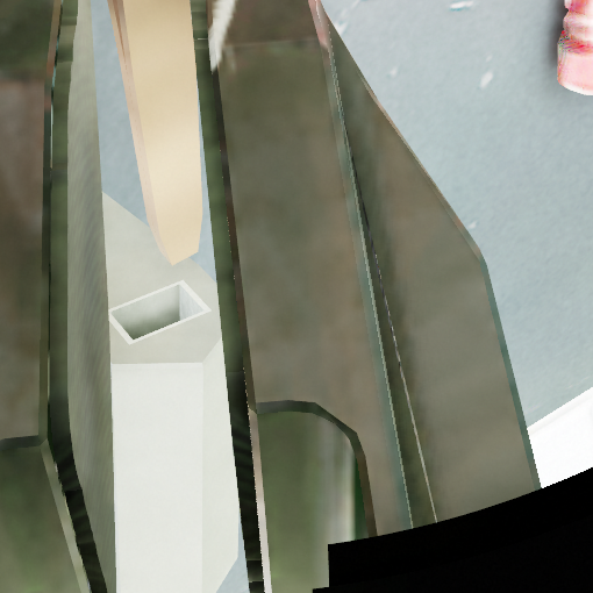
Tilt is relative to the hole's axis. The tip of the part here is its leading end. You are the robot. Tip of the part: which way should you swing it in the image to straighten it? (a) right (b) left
b
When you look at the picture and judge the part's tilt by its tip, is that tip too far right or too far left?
The tip is too far right.
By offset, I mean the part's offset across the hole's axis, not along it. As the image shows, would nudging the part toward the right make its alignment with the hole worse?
Yes
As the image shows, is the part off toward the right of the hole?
Yes
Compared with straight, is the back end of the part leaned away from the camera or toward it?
Toward the camera
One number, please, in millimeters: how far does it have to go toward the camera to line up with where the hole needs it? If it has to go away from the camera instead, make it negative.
-2.9 mm
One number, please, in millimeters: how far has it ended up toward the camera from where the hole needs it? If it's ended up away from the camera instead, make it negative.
+2.9 mm
